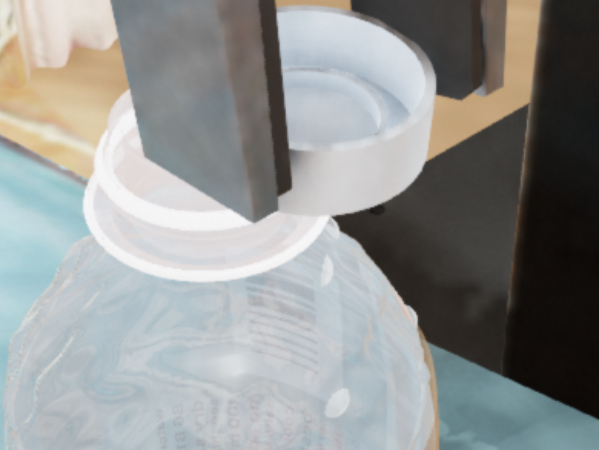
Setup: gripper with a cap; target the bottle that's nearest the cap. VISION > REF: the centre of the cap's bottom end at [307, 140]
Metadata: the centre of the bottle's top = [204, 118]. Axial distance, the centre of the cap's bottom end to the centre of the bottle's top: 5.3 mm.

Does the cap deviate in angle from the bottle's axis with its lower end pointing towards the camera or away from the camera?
Away

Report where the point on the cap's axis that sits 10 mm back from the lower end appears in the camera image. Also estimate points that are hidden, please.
[311, 84]

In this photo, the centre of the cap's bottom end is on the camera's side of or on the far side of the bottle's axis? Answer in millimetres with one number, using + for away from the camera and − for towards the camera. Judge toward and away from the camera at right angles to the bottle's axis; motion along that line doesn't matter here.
-13

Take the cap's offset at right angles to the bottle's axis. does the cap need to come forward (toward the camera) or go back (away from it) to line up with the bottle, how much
back, 13 mm

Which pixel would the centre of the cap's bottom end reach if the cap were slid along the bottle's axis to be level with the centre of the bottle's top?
[307, 169]

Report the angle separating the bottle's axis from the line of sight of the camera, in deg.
55

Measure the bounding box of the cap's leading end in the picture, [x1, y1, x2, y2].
[189, 71, 427, 220]

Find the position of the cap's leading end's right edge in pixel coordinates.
[426, 142]

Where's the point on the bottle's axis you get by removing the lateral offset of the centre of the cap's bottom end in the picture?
[203, 90]

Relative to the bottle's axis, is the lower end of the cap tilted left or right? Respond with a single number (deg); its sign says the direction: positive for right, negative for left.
-3

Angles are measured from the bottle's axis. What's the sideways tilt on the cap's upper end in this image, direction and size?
Right, 3°
